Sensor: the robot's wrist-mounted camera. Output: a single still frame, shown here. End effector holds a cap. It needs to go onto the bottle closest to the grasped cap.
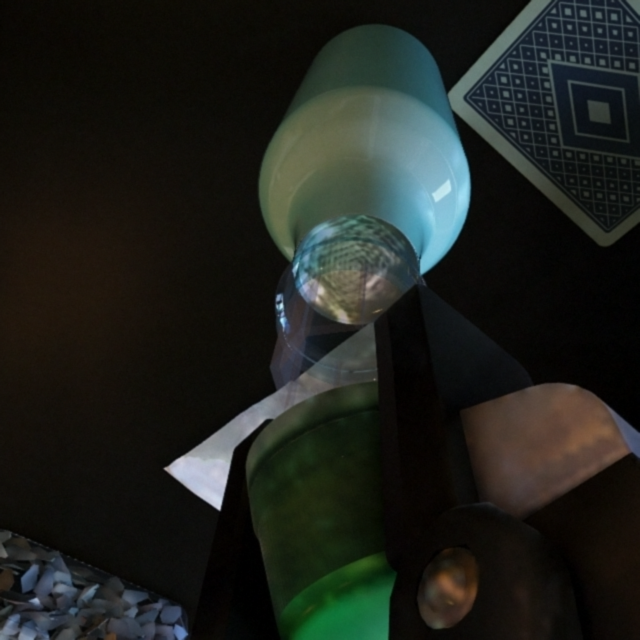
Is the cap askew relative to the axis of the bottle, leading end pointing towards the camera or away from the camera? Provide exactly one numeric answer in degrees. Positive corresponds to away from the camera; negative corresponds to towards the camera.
-11

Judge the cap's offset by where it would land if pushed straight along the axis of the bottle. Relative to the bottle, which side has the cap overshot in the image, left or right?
Right

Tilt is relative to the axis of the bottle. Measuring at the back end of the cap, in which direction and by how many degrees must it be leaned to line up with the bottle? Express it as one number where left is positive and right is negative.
+19°

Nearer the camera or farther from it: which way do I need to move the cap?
Nearer the camera.
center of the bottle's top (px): [344, 382]
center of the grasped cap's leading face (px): [349, 449]
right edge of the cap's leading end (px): [447, 431]
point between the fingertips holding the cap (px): [371, 402]
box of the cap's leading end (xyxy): [245, 379, 449, 506]
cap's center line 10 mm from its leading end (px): [372, 523]

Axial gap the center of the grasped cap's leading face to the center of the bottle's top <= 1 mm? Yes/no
no
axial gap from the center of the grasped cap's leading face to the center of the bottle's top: 11.5 mm
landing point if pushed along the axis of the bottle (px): [354, 389]
